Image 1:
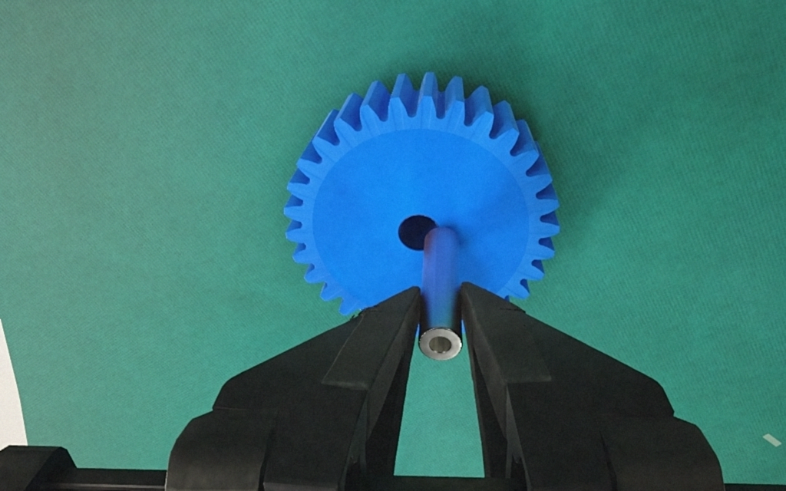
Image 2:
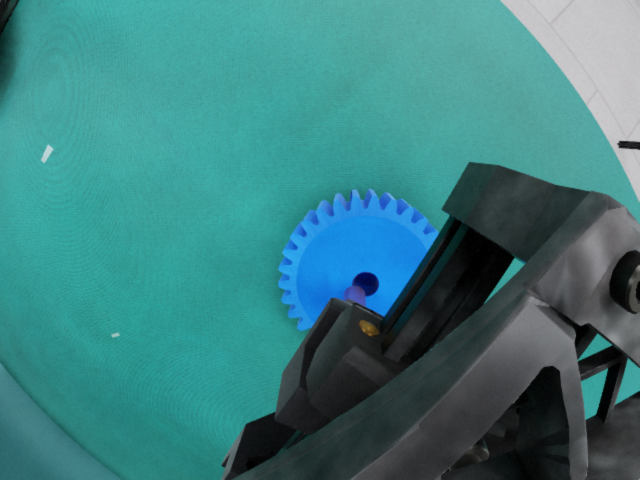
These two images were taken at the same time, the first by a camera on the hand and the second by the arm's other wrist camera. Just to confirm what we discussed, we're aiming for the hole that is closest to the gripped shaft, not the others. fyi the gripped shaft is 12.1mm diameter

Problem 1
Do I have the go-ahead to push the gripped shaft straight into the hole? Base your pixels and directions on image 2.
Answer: Not yet. Move the gripped shaft 6.5 mm right and 5.2 mm to the near side. Then guide it straight in.
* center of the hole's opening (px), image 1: [418, 233]
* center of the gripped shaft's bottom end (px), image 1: [441, 241]
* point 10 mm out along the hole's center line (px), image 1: [417, 247]
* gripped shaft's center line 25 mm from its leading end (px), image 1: [441, 283]
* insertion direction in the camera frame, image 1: [0.09, -0.51, 0.85]
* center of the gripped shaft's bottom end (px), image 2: [354, 295]
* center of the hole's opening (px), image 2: [365, 284]
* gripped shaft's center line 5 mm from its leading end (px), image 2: [354, 299]
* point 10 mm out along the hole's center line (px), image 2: [366, 291]
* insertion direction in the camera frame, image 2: [0.08, -0.26, 0.96]
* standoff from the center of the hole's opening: 1.7 mm
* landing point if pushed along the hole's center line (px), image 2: [354, 294]
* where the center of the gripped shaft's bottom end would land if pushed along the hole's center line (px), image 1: [441, 238]
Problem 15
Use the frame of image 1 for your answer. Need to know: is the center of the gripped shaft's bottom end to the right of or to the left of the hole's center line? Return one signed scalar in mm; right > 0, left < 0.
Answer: 8.2
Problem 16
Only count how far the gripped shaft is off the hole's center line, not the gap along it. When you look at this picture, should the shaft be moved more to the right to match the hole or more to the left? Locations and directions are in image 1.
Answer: left
